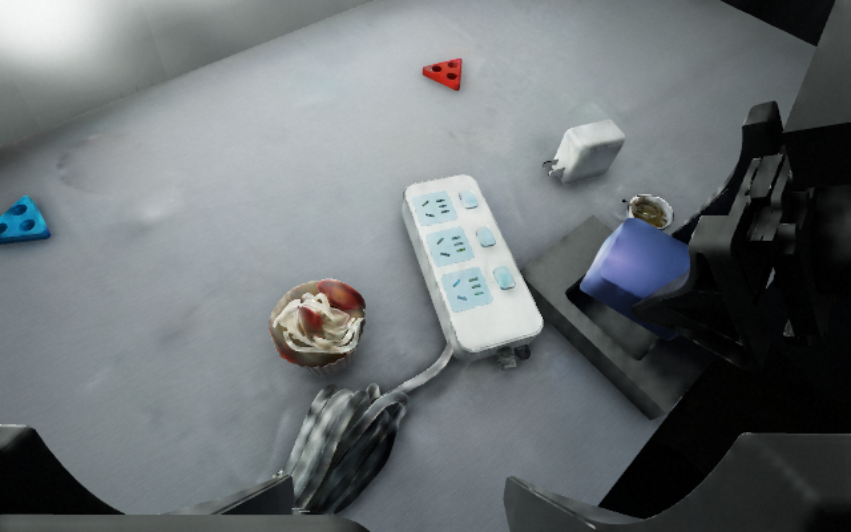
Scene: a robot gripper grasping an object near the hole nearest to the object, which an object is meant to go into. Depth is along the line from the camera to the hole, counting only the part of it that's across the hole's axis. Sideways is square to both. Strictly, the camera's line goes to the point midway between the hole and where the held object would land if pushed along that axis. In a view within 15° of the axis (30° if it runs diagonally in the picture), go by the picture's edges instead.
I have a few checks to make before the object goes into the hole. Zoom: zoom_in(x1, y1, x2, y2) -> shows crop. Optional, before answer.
zoom_in(530, 210, 720, 400)
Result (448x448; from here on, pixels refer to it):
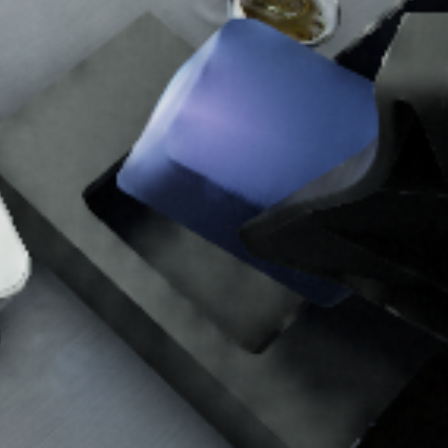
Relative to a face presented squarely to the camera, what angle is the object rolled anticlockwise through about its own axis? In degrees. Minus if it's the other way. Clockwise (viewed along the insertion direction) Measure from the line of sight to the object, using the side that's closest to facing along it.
19
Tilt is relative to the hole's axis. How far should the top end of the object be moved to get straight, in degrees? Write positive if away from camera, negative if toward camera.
+5°
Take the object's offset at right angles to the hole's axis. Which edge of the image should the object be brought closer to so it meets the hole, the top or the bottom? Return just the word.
bottom
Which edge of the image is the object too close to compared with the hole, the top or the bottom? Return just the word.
top
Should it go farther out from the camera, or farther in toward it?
Farther in toward the camera, 5.2 mm.
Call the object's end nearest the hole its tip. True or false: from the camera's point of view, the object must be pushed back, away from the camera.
False
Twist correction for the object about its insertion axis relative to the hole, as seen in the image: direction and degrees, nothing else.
clockwise 16°
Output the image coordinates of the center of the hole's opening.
(214, 225)
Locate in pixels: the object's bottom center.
(250, 180)
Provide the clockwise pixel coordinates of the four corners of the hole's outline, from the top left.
(74, 196), (180, 107), (357, 254), (254, 361)
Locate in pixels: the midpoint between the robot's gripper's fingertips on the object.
(280, 165)
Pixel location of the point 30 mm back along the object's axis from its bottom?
(298, 142)
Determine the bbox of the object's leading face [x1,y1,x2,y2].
[109, 61, 389, 314]
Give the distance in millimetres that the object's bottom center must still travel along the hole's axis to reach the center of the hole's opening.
23.3 mm
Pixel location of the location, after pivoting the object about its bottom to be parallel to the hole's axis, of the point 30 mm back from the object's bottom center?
(298, 133)
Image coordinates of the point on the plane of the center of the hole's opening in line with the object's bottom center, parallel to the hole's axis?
(218, 212)
